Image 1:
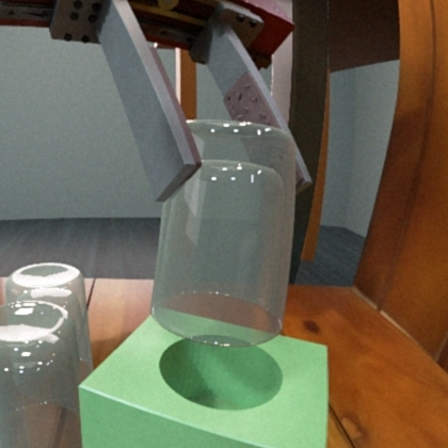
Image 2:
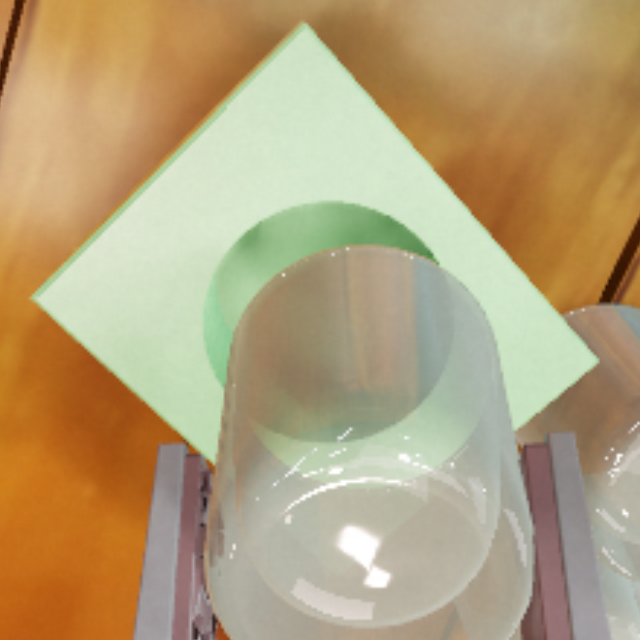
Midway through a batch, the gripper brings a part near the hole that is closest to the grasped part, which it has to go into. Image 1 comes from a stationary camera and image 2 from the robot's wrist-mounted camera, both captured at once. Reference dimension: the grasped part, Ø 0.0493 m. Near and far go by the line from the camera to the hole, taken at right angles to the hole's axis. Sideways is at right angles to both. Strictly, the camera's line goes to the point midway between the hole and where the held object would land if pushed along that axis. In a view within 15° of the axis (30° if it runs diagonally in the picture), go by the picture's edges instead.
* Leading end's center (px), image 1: (216, 315)
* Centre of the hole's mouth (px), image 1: (221, 367)
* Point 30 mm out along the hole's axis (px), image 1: (233, 299)
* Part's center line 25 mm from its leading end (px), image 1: (225, 248)
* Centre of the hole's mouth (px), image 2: (329, 328)
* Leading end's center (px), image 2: (363, 375)
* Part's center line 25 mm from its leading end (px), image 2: (365, 437)
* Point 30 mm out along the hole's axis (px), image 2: (335, 378)
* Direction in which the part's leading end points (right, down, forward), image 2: [0.00, -0.44, 0.90]
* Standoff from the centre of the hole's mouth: 23.2 mm
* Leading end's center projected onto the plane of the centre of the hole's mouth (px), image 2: (356, 337)
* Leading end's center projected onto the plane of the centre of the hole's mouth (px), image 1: (208, 367)
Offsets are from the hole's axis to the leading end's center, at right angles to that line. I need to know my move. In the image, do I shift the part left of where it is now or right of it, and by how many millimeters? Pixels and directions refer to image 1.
Right of it, 5.5 mm
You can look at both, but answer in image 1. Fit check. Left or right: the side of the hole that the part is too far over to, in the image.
Left
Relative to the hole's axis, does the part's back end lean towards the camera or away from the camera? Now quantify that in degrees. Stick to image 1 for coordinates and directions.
4° away
